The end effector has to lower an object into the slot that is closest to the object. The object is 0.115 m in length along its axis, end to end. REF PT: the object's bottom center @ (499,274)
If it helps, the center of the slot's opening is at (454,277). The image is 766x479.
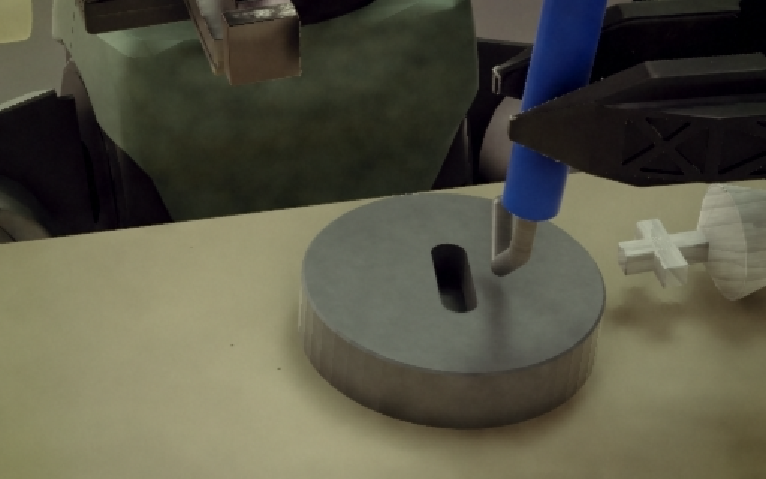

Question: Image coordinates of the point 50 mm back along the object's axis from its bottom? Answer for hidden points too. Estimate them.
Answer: (538,93)
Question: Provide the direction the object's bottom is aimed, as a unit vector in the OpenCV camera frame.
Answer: [-0.14, 0.80, 0.58]
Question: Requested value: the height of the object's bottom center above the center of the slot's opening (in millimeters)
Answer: 3.2 mm
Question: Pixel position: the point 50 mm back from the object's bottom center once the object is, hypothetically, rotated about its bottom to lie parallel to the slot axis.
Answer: (523,90)
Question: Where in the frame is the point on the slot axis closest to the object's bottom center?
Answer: (455,266)
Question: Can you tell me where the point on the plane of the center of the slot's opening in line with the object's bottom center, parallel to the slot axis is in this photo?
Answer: (497,285)
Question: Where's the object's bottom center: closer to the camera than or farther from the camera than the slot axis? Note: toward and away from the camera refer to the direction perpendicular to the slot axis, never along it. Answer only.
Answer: Closer
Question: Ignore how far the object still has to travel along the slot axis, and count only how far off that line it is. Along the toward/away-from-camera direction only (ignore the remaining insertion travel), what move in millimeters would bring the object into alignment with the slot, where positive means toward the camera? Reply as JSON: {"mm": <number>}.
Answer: {"mm": -1.0}
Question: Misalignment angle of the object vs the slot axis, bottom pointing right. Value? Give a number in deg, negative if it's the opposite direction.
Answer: -3.8
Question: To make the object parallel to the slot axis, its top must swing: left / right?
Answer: Left
